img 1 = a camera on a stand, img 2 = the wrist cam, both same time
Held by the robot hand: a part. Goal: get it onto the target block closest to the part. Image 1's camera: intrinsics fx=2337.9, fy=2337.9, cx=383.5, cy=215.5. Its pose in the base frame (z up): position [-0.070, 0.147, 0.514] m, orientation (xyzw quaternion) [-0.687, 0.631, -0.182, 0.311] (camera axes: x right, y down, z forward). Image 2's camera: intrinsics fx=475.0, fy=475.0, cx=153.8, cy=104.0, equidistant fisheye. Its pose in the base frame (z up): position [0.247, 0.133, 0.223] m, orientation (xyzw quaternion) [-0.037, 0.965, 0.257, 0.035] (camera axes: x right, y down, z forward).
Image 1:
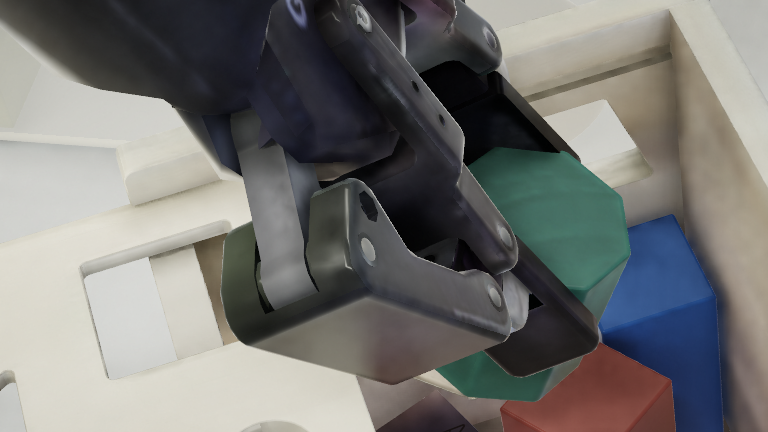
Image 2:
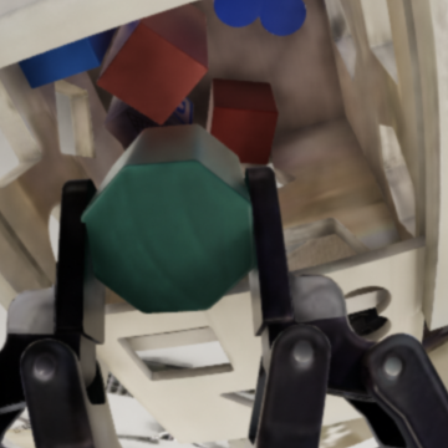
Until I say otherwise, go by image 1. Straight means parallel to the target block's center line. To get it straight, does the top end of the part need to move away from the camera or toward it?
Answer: Away
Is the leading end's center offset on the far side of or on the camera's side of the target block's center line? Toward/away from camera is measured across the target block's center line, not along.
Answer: Camera's side
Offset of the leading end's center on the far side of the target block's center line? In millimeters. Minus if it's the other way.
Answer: -9
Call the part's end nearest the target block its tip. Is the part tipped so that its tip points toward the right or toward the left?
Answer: Its tip points toward the left.
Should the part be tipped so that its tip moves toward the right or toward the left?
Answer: Its tip should move toward the right.
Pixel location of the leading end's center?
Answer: (492, 329)
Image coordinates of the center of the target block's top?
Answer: (585, 393)
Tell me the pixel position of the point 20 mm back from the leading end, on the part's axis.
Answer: (516, 273)
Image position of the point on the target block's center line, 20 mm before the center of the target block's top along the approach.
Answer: (578, 340)
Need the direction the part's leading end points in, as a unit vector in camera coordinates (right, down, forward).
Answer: [-0.21, 0.64, 0.74]
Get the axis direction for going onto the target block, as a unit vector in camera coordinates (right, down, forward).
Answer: [0.14, 0.66, 0.74]
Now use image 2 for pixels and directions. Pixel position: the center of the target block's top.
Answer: (151, 77)
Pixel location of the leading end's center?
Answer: (177, 187)
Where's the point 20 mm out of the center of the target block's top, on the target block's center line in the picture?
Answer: (145, 105)
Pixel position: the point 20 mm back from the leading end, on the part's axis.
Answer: (173, 211)
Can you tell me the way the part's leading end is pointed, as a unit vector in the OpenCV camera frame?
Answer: [0.10, -0.16, 0.98]
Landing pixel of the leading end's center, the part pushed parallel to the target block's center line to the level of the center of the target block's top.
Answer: (182, 119)
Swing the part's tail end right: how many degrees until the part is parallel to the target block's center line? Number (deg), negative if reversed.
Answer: 3
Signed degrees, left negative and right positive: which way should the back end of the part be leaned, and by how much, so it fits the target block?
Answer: +3°
